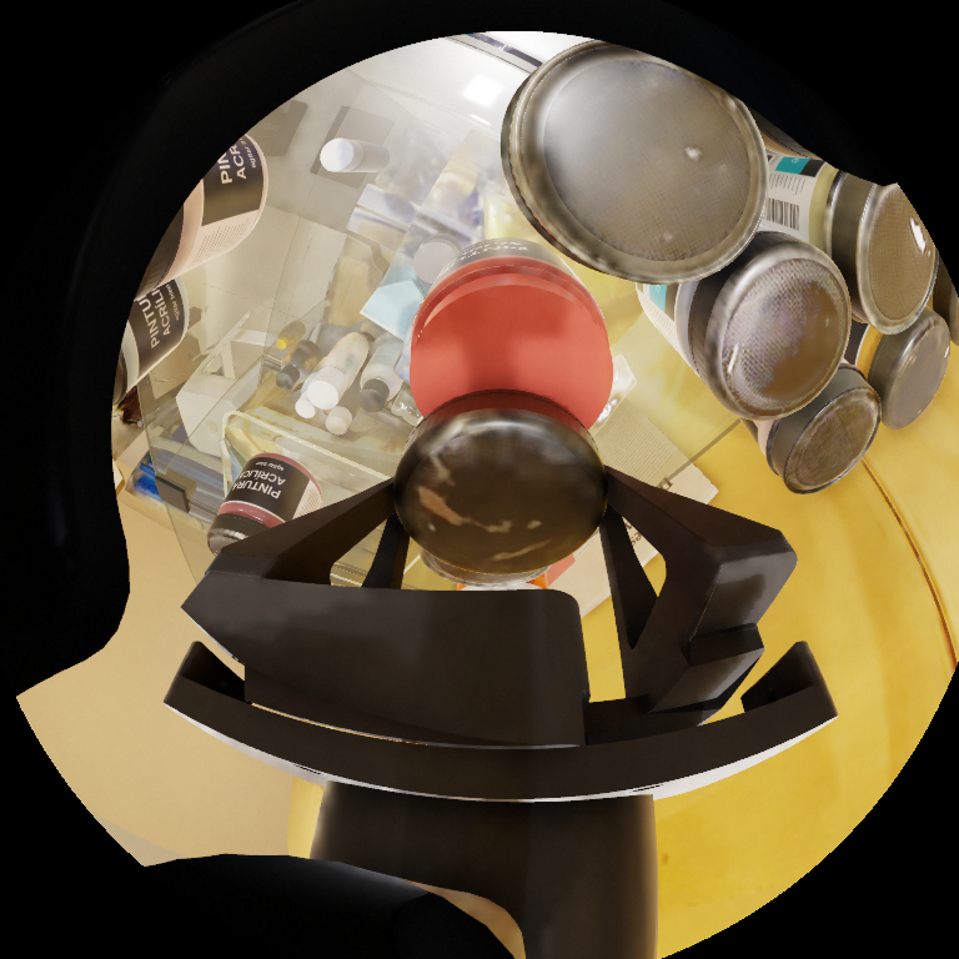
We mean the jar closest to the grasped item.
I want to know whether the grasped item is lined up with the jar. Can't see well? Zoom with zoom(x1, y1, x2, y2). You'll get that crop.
zoom(360, 180, 770, 590)
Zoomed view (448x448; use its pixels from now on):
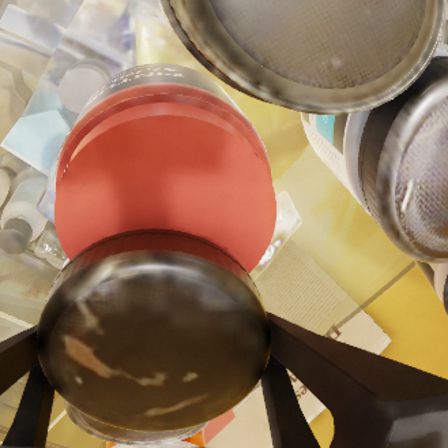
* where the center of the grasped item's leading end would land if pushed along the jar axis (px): (153, 313)
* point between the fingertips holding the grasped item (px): (155, 332)
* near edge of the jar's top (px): (163, 113)
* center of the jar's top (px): (166, 224)
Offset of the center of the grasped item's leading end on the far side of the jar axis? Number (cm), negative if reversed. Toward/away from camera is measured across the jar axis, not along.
3.35
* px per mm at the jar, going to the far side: 3.1
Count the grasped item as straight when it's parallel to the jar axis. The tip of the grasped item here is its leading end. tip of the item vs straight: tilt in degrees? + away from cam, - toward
+9°
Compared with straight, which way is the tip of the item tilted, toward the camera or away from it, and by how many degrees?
Away from the camera, 9°
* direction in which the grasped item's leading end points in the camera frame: [0.05, -0.62, 0.78]
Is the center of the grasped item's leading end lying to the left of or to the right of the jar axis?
left
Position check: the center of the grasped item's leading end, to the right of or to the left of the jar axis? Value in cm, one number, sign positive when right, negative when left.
-0.43
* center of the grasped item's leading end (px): (153, 331)
